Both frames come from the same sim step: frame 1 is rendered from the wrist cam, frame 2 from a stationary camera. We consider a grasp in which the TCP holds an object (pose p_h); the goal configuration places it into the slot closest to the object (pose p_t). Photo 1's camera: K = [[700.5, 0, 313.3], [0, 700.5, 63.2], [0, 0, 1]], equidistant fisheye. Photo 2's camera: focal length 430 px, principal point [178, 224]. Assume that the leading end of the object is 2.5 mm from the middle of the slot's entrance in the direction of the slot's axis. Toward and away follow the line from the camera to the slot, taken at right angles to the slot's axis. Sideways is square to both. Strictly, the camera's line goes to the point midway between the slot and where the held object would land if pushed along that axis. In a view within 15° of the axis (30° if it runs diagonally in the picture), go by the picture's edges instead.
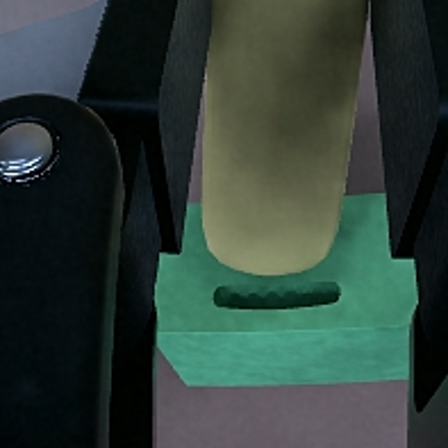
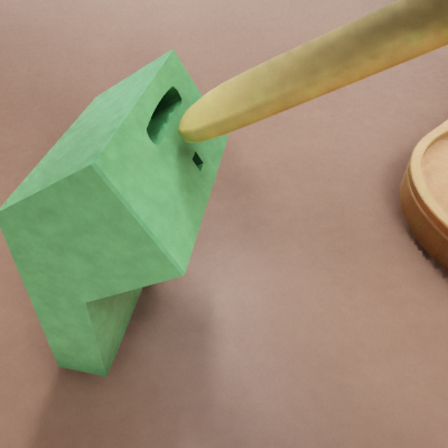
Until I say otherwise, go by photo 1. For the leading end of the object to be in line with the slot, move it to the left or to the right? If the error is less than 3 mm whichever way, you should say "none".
none

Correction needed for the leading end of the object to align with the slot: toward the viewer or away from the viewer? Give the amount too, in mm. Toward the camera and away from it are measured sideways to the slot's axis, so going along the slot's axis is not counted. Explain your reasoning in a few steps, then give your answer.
Photo 1: leading end at [266, 270], slot at [275, 296]
Photo 2: leading end at [185, 121], slot at [165, 112]
Let g be the gap along the axis, d the offset away from photo 1's camera, and s the offset to the right in photo 1
s ≈ -0.2 mm
In photo 1 it looks 5.7 mm out along the axis: 0.47 g + 0.88 d = 5.7
In photo 2 it looks 3.6 mm out along the axis: 0.89 g + 0.25 d - 0.39 s = 3.6
Solving: g = 2.5 mm, d = 5.1 mm
Final answer: toward, 5.1 mm

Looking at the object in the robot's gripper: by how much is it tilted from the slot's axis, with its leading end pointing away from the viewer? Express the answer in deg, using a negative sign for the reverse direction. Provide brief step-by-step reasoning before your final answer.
Leading end at [266, 270]
50 mm back along its center line: [281, 105]
If it were straight, that would be at [215, 100]
The difference has a component of 18.6 px toward the viewer
At about 5.08 px/mm, that's 18.6 / 5.08 = 3.7 mm
Its tail end leans asin(3.7 / 50) = 4° that way, so its leading end points away from the viewer
Final answer: 4

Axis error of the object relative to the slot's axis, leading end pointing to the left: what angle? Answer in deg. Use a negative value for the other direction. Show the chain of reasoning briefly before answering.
Leading end at [266, 270]
50 mm back along its center line: [281, 105]
If it were straight, that would be at [215, 100]
The difference has a component of 62.2 px to the right
At about 6.99 px/mm, that's 62.2 / 6.99 = 8.9 mm
Its tail end leans asin(8.9 / 50) = 10° that way, so its leading end points to the left
Final answer: 10

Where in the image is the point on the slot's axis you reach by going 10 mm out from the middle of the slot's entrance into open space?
[268, 272]

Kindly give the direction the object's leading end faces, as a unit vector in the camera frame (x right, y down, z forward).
[-0.10, 0.70, 0.71]

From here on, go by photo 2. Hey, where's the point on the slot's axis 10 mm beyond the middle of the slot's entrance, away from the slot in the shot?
[198, 95]

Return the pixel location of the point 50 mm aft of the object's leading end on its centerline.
[396, 28]

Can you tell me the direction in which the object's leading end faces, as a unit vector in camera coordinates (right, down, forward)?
[-0.73, 0.17, 0.66]

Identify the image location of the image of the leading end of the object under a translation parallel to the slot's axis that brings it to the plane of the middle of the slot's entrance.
[177, 125]

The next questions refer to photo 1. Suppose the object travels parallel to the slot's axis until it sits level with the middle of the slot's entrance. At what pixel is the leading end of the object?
[268, 275]

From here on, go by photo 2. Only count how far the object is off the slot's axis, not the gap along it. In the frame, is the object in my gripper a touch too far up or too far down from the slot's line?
down

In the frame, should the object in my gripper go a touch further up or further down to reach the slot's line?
up

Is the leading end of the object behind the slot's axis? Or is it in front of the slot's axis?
behind

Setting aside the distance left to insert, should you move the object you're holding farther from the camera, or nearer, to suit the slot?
Nearer

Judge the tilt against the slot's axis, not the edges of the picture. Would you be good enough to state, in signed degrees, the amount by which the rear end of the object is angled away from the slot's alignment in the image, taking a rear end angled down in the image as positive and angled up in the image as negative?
+2°

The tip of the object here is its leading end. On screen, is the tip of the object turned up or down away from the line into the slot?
up

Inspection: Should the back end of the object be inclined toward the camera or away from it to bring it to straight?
The back end should be inclined 11° away from the camera.

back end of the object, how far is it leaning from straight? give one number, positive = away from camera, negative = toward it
-11°
